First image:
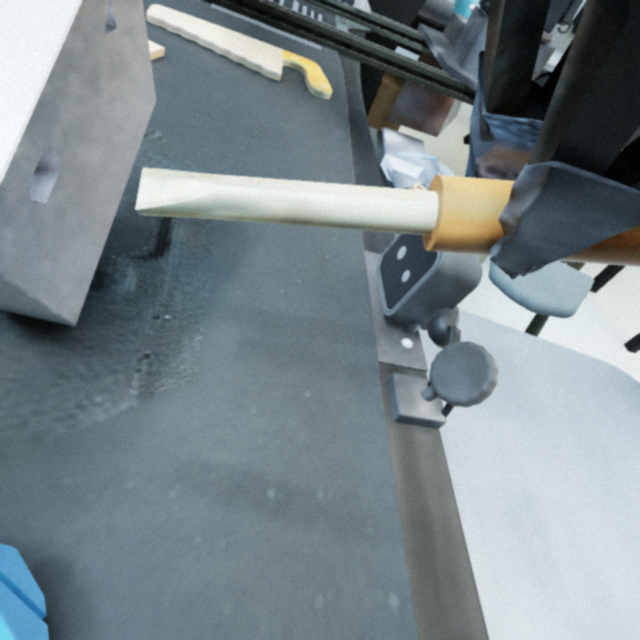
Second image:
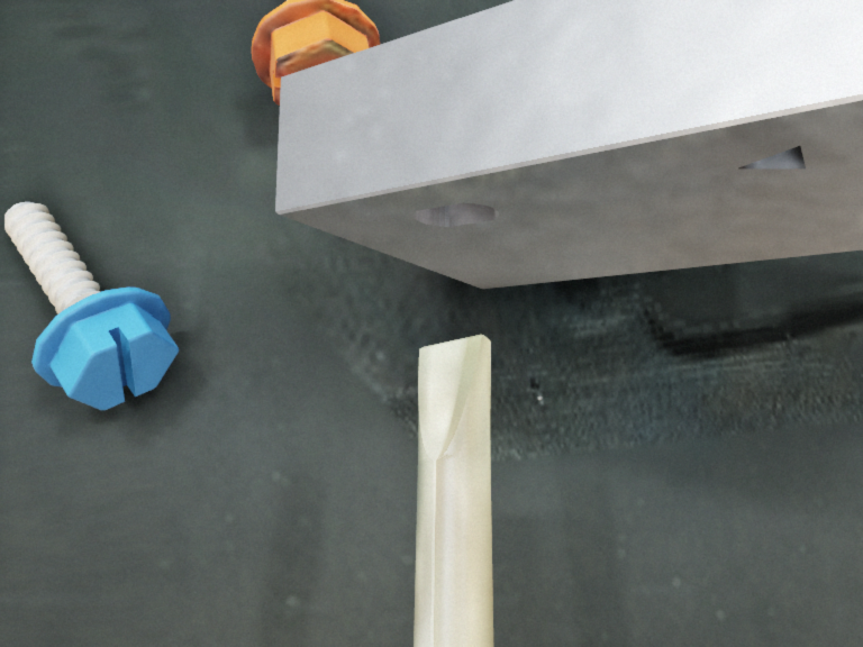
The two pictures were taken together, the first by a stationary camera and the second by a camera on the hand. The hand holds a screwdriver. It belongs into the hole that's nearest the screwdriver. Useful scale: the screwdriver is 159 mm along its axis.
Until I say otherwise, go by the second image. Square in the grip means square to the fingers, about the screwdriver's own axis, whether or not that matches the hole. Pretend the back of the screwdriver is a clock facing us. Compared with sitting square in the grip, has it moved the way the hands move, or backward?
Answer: It has moved backward, 30.1°.
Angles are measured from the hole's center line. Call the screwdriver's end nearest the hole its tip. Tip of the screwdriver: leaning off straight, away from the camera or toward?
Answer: Away
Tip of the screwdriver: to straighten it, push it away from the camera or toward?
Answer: Toward
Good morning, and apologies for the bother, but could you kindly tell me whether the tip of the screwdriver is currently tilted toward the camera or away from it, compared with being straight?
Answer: Away
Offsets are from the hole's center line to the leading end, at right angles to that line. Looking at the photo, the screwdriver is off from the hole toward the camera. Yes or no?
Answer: Yes
